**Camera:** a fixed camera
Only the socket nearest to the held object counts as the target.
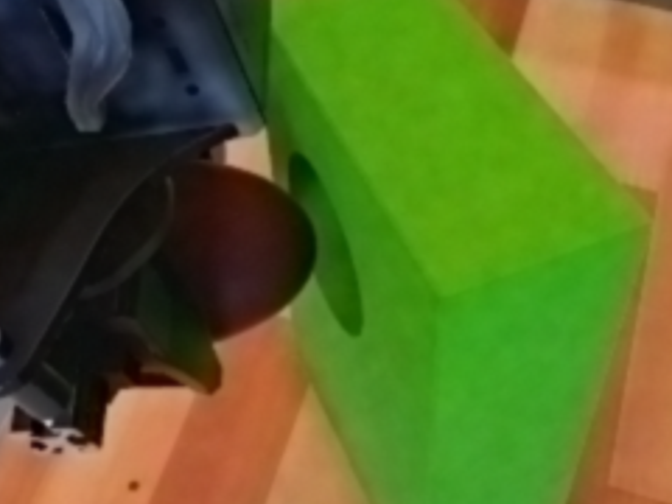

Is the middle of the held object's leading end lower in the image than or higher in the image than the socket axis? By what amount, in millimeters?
1 mm higher
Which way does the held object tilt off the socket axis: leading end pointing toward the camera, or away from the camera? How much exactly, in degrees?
13 degrees toward
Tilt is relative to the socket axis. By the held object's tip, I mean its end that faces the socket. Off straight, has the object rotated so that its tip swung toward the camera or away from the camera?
Toward the camera
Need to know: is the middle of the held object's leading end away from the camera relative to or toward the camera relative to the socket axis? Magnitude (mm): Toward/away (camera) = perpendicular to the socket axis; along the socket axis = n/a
Unclear from this view: probably between 15 mm toward and 3 mm toward. I'd look again from closer, or from another side.
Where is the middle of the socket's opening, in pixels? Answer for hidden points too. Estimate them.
(323, 245)
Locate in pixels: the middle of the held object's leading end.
(317, 242)
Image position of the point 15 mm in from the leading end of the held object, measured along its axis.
(243, 248)
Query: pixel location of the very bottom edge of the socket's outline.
(354, 337)
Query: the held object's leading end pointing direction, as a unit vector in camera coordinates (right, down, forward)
[1.00, -0.09, 0.00]
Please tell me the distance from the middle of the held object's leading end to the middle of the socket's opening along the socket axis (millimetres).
3
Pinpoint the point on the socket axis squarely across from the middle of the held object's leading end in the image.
(310, 250)
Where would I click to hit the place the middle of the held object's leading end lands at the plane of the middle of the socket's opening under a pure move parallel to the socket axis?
(331, 237)
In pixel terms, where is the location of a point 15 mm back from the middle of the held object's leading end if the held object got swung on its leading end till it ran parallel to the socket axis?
(247, 266)
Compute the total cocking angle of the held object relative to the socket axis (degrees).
19
